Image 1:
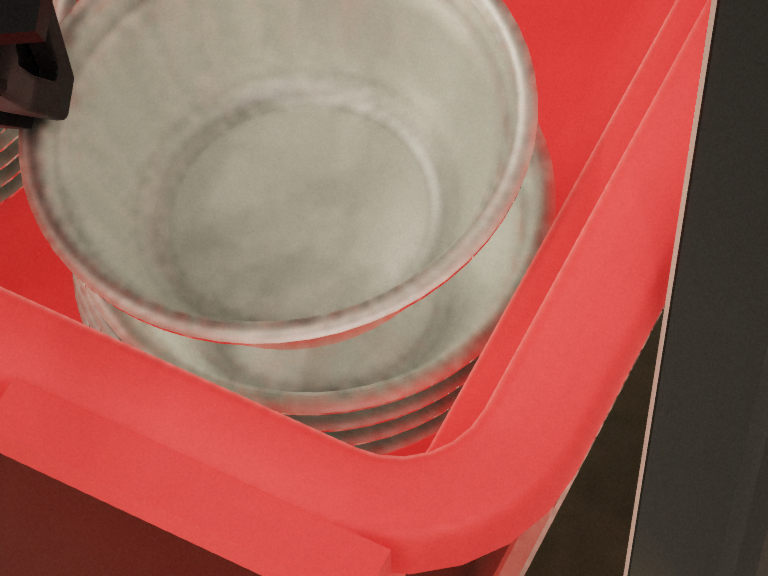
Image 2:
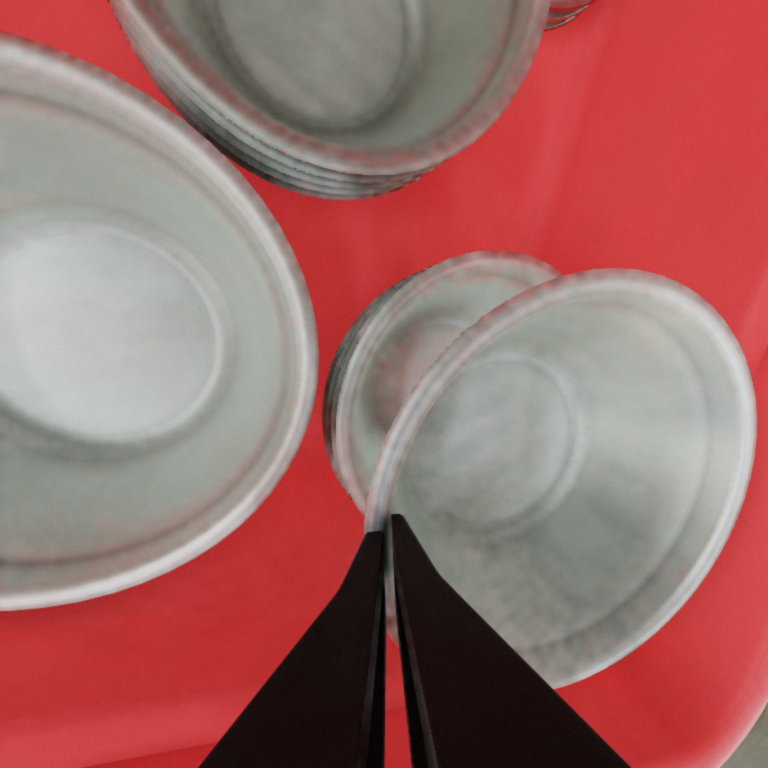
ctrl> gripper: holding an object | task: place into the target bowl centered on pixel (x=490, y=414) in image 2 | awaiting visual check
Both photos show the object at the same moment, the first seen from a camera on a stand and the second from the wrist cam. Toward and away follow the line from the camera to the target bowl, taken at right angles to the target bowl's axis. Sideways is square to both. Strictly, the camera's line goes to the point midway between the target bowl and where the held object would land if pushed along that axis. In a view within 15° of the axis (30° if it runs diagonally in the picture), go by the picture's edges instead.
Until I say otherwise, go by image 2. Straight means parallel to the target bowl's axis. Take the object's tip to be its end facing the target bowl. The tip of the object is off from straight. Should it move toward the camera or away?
toward
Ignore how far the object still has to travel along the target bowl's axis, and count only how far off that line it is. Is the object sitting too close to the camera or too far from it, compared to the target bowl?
Too far
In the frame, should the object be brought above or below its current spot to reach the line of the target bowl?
Above
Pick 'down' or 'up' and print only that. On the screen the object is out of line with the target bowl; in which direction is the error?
down
